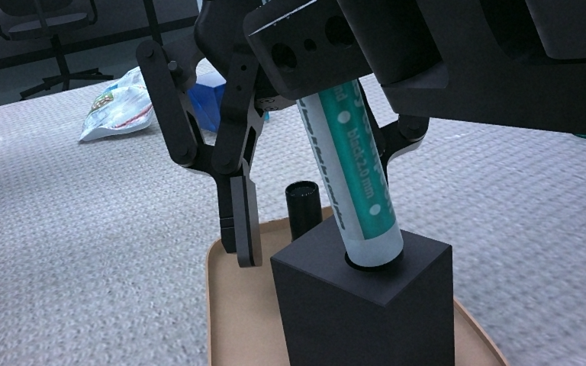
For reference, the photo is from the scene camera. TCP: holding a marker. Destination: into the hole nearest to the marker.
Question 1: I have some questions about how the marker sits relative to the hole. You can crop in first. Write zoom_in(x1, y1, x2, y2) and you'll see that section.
zoom_in(170, 16, 520, 366)
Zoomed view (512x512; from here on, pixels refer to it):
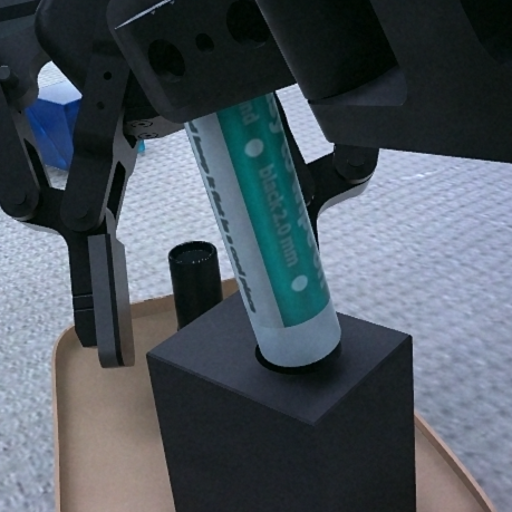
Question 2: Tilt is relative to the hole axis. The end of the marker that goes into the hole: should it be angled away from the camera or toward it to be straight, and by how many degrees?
Toward the camera, 3.9°
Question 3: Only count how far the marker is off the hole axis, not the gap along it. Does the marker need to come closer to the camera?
No.
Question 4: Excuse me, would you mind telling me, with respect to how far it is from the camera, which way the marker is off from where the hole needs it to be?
Too near the camera
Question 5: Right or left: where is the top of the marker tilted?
left
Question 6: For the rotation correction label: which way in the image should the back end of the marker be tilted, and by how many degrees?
Right, 9.7°
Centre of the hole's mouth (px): (298, 349)
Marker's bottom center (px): (300, 341)
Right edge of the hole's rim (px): (341, 345)
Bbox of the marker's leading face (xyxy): [260, 315, 341, 368]
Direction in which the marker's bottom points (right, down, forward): [0.31, 0.83, 0.46]
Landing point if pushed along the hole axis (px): (302, 361)
